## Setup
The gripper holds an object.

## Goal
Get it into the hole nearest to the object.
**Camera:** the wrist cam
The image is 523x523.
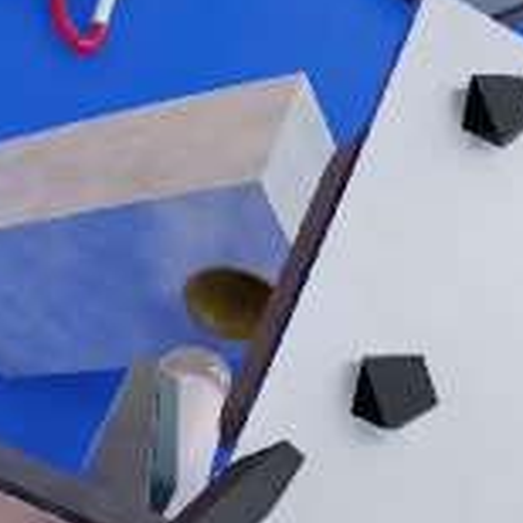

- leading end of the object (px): (196, 369)
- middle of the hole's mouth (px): (235, 305)
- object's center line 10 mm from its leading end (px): (183, 407)
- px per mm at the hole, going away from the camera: 4.1
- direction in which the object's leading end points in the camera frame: [0.25, -0.67, 0.70]
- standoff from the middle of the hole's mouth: 7.5 mm
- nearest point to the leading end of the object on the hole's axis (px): (223, 338)
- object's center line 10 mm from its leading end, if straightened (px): (178, 415)
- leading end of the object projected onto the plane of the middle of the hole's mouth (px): (209, 336)
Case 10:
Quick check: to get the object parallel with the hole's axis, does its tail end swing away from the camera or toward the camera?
away
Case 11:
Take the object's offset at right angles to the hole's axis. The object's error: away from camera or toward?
Away from the camera.
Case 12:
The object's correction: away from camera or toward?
Toward the camera.
